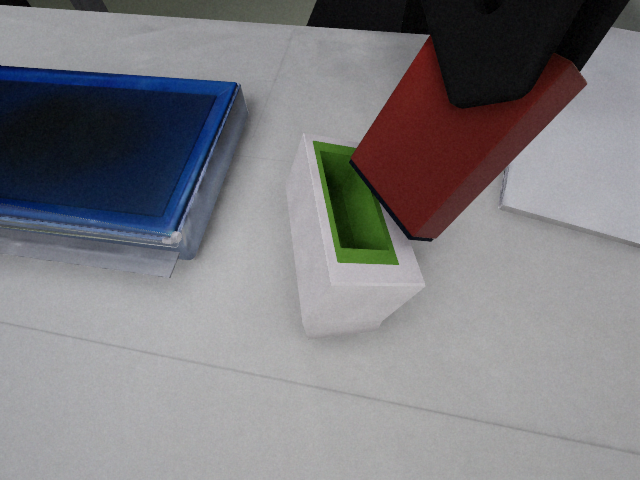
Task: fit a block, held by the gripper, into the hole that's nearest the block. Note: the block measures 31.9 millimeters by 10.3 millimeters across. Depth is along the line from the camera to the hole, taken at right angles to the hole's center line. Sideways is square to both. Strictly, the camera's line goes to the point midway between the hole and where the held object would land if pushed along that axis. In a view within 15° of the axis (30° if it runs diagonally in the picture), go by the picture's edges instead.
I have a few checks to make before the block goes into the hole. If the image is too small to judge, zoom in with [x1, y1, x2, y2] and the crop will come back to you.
[250, 110, 500, 360]
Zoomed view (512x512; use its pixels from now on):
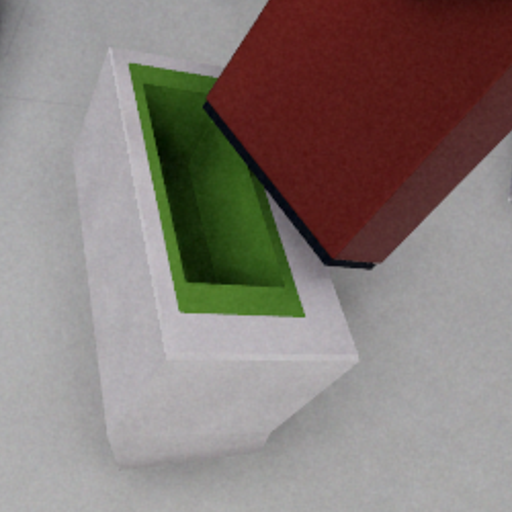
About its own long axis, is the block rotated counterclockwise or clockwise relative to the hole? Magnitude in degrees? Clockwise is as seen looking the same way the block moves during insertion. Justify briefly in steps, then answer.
Across its leading end, its midline runs from [224, 112] to [350, 269]
Matched to the hole, that would run from [241, 118] to [331, 266]
So it's rolled about 12° counterclockwise
Answer: counterclockwise, 12°
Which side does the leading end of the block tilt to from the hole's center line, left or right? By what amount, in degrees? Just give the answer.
left, 3°
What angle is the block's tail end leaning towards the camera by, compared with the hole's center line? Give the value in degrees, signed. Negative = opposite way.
-18
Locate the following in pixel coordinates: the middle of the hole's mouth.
[208, 177]
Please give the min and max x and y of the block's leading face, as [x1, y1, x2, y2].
[199, 105, 374, 272]
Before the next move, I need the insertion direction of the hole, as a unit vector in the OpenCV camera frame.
[-0.31, 0.56, 0.77]
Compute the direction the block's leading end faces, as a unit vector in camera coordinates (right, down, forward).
[-0.49, 0.69, 0.54]
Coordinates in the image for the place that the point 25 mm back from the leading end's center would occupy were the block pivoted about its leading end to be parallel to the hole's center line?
[393, 26]
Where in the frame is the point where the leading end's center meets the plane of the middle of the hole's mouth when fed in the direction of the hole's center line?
[265, 205]
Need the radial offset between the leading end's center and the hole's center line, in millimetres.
8.9 mm
